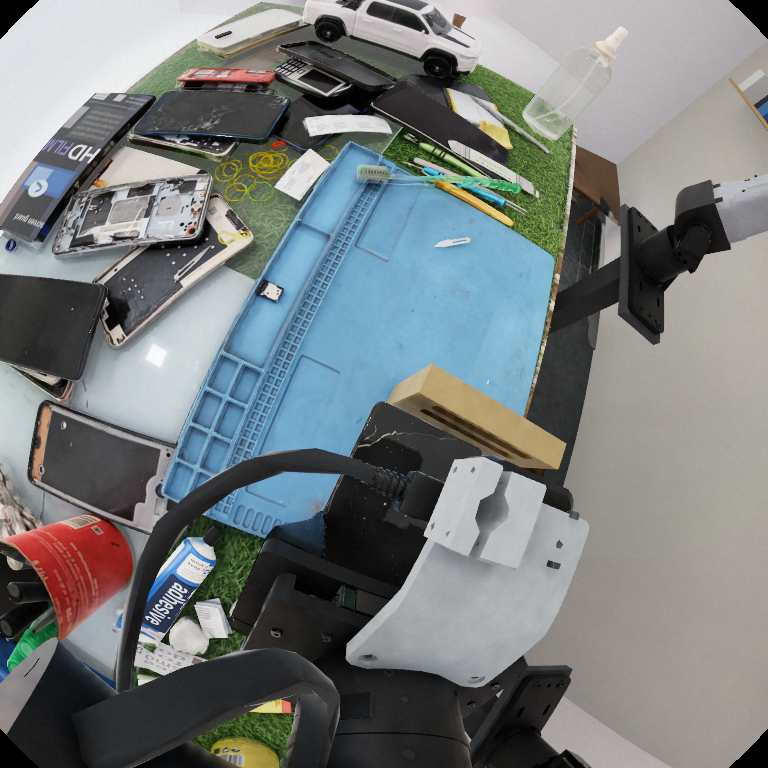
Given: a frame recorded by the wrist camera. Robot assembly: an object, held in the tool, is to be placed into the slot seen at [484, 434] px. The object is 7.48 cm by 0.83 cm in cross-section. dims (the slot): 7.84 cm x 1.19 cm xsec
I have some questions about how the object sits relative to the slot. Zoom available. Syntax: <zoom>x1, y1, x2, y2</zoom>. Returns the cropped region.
<zoom>270, 280, 630, 640</zoom>
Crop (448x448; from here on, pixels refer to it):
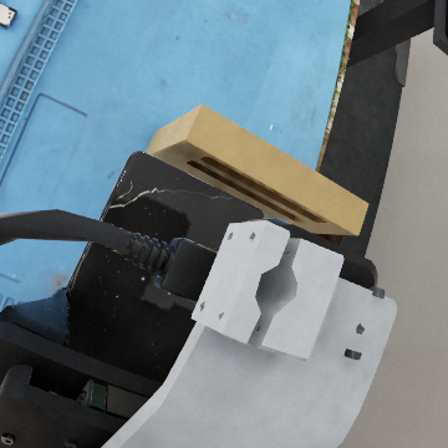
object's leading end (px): [202, 180]
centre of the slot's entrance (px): [267, 192]
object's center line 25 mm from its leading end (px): [180, 228]
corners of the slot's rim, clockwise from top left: [198, 158], [207, 156], [329, 223], [316, 222]
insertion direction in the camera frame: [0.43, -0.87, 0.26]
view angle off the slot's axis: 76°
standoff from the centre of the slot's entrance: 10 mm
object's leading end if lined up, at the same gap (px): [260, 210]
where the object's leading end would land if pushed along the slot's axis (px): [210, 162]

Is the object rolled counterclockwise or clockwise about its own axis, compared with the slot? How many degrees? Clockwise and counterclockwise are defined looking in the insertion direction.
2° counterclockwise

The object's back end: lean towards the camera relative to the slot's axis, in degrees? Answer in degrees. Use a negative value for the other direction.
-4

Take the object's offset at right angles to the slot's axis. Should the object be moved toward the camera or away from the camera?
away from the camera

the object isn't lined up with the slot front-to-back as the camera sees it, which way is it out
forward, toward the camera
